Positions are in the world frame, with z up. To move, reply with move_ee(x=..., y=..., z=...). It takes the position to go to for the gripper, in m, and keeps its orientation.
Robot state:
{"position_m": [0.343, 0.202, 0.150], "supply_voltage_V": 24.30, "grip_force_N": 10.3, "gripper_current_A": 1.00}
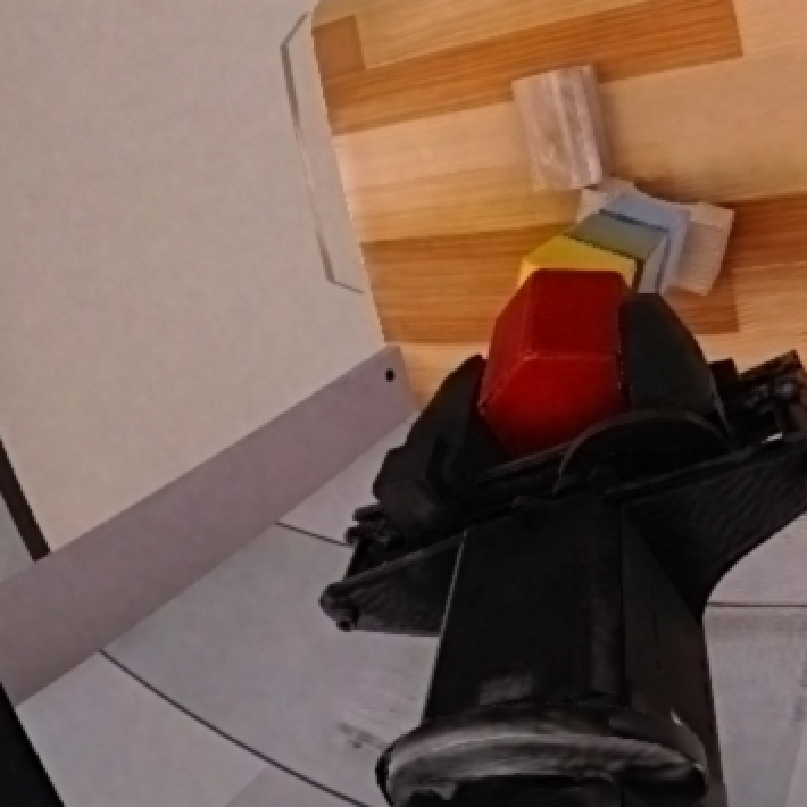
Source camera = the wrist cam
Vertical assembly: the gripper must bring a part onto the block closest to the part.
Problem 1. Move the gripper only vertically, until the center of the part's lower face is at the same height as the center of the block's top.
move_ee(x=0.343, y=0.202, z=0.136)
